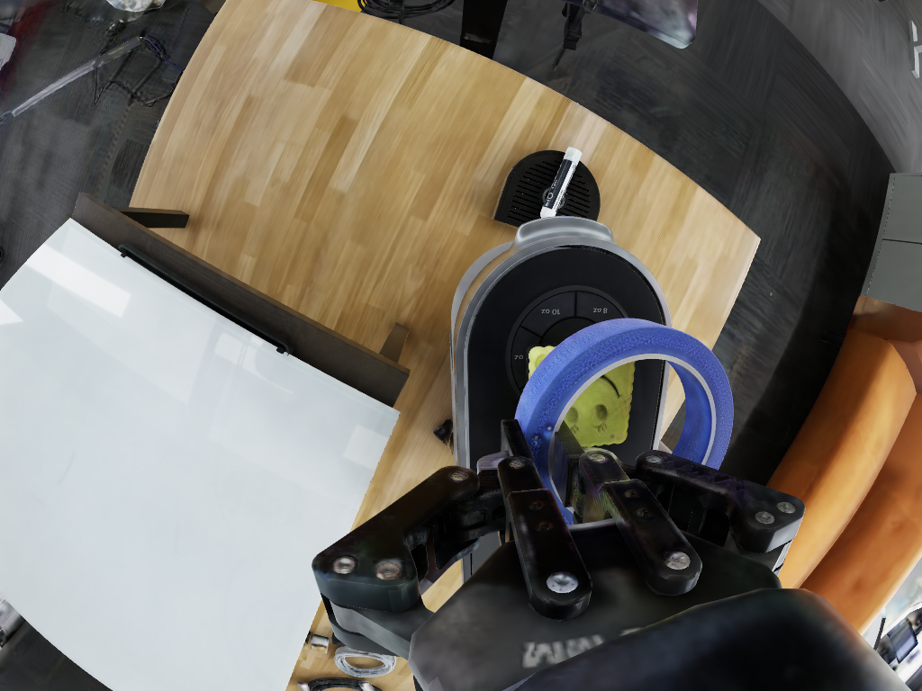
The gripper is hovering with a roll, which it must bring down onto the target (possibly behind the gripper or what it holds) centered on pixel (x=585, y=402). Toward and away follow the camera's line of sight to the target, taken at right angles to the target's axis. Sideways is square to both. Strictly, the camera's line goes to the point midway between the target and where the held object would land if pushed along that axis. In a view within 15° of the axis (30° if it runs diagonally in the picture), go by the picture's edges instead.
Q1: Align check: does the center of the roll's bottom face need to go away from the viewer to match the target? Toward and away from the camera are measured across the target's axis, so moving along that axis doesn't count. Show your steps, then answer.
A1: Leading end at [618, 425], target at [585, 402]
Gap along the axis ≈ 8.8 mm
Pushed straight on, it lands at [611, 418]
Its miss has a component of 29.2 px away from the viewer
Scale that way ≈ 1.71 px/mm
Offset = 29.2 / 1.71 = 17.1 mm
Answer: no
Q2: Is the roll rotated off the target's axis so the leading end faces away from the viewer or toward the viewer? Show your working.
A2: Leading end at [618, 425]
20 mm back along its center line: [635, 443]
If it were straight, that would be at [635, 445]
The difference has a component of 1.8 px toward the viewer
At about 1.72 px/mm, that's 1.8 / 1.72 = 1.0 mm
Its rear end leans asin(1.0 / 20) = 3° that way, so its leading end points away from the viewer
Answer: away
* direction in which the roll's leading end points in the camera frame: [-0.02, -0.20, 0.98]
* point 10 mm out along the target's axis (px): [592, 411]
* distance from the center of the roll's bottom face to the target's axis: 17.7 mm
